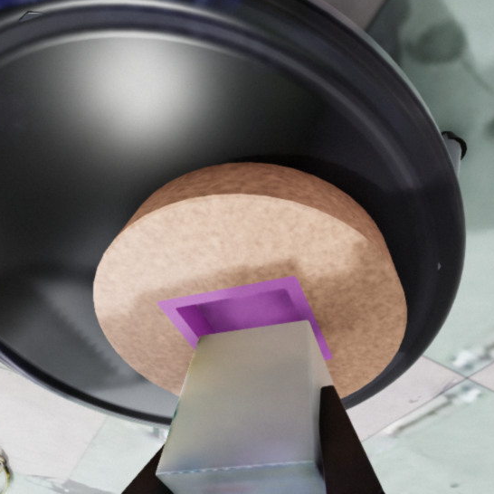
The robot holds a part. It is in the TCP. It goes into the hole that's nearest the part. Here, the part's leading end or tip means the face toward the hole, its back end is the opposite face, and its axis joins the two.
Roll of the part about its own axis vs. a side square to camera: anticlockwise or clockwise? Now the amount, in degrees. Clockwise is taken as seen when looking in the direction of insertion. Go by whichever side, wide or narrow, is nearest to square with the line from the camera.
21° anticlockwise
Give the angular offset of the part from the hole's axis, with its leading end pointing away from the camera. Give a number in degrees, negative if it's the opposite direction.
4
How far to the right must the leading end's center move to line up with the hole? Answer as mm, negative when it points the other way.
-8.3
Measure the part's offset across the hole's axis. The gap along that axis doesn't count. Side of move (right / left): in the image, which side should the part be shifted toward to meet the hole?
Left
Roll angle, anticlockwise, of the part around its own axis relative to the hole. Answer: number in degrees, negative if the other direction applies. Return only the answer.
-2
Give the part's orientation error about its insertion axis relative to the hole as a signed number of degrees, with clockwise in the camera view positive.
2°
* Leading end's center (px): [268, 360]
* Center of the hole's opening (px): [249, 331]
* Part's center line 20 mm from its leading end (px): [263, 415]
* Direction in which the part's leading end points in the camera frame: [0.05, -0.50, 0.87]
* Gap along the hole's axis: 11.6 mm
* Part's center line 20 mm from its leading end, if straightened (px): [264, 417]
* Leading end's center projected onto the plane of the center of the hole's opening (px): [271, 333]
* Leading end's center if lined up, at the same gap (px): [245, 358]
